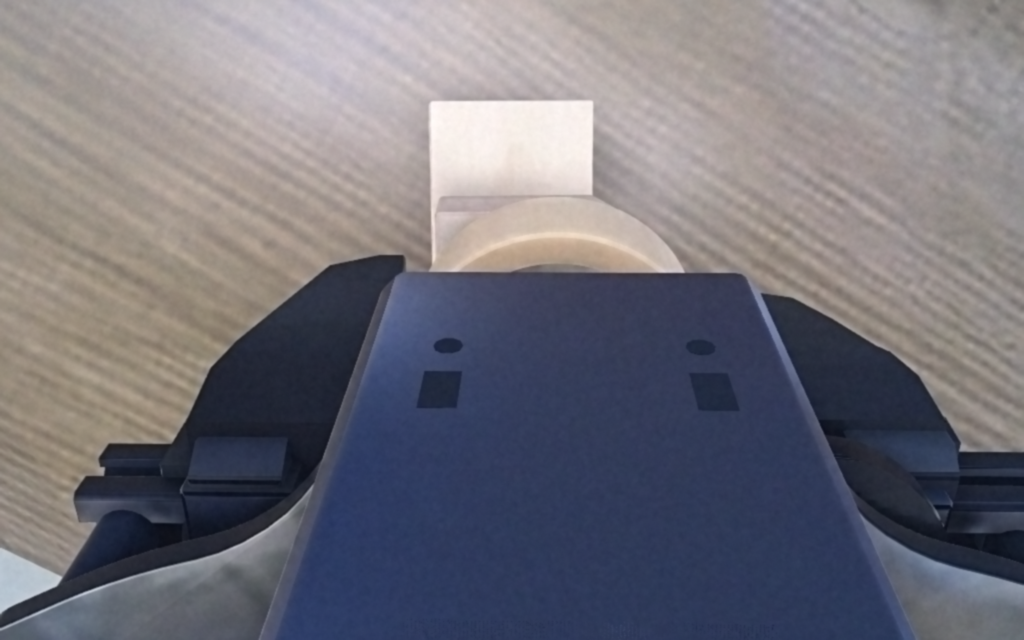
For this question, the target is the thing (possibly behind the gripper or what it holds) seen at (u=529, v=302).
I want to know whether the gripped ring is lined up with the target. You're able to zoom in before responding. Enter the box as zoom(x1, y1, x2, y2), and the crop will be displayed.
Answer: zoom(310, 40, 790, 520)
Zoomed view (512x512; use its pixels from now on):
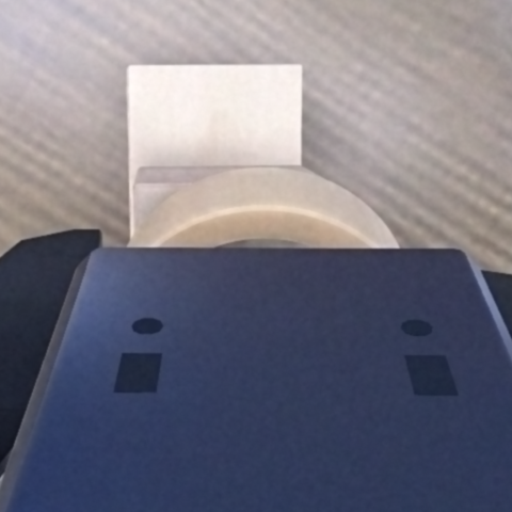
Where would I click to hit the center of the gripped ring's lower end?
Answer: (261, 308)
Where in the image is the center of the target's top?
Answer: (233, 279)
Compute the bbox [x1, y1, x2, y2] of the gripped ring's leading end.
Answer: [113, 167, 411, 433]
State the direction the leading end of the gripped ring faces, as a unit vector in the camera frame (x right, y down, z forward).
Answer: [0.03, -0.42, 0.91]
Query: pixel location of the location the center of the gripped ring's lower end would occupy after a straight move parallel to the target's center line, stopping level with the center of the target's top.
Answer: (256, 298)
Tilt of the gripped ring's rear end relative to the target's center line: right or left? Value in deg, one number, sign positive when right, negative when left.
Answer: -5
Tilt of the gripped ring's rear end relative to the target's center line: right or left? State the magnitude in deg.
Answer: 5 degrees left
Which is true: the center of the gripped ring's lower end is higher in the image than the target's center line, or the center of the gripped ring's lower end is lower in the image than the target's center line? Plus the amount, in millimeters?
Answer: 3 mm lower
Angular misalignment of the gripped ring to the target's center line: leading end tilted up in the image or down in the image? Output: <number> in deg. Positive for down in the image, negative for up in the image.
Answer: -14
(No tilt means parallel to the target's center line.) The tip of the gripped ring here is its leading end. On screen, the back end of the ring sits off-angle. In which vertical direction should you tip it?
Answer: Up
